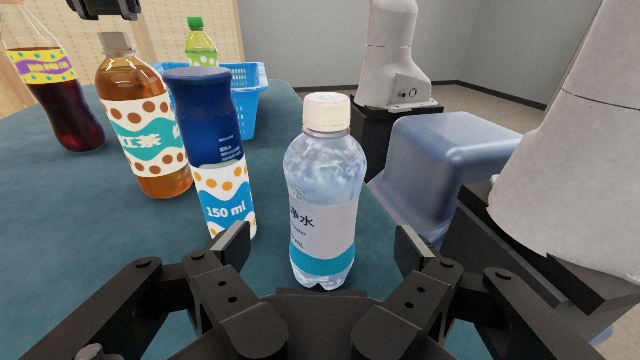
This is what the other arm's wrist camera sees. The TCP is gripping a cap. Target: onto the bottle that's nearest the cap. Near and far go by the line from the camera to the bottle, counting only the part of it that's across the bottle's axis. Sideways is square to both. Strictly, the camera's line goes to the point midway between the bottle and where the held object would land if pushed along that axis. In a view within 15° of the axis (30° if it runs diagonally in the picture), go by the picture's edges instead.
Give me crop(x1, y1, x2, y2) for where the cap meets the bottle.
crop(60, 0, 160, 100)
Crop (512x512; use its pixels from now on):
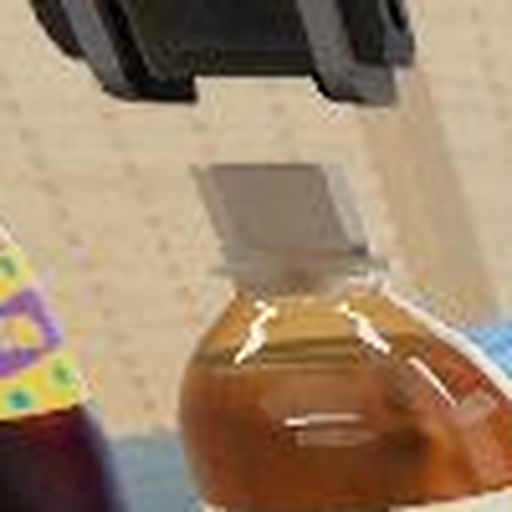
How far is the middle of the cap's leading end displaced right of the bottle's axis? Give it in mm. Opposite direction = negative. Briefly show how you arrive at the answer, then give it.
Bottom at [249, 76], bottle at [266, 164]
Gap along the axis ≈ 14.6 mm
Pushed straight on, it lands at [282, 164]
Its miss has a component of 16.2 px right
Scale that way ≈ 6.19 px/mm
Offset = 16.2 / 6.19 = 2.6 mm
Final answer: 2.6
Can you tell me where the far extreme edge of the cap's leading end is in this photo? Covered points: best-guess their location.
[248, 74]
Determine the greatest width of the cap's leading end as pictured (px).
190
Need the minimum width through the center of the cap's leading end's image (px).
5
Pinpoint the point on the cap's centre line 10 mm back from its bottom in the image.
[224, 12]
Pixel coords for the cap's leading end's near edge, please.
[251, 78]
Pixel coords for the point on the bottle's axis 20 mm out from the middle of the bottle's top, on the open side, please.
[220, 41]
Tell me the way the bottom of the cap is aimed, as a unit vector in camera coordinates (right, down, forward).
[-0.01, 0.82, 0.57]
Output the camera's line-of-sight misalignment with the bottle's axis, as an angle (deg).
88
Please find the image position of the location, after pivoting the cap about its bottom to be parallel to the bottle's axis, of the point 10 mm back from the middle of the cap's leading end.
[226, 12]
